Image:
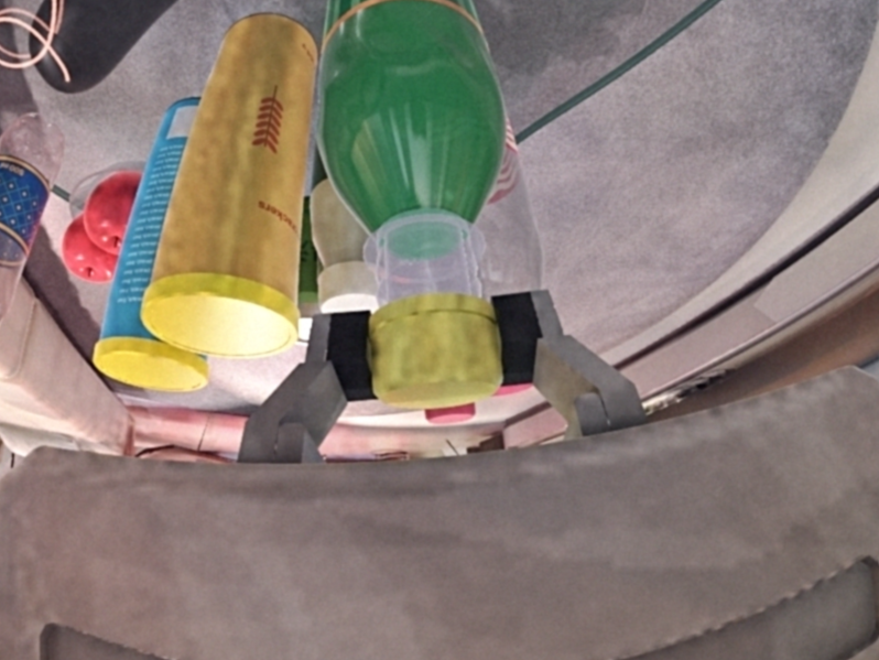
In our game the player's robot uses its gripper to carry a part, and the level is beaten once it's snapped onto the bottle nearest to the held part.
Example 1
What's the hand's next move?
It's lined up and straight, so guide it straight on.
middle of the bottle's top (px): [430, 312]
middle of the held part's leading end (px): [432, 320]
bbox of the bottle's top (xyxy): [380, 288, 480, 331]
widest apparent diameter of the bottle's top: 101 px
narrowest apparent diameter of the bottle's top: 42 px
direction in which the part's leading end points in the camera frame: [-0.07, -0.85, 0.52]
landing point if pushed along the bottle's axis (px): [431, 309]
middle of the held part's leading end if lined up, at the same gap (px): [431, 322]
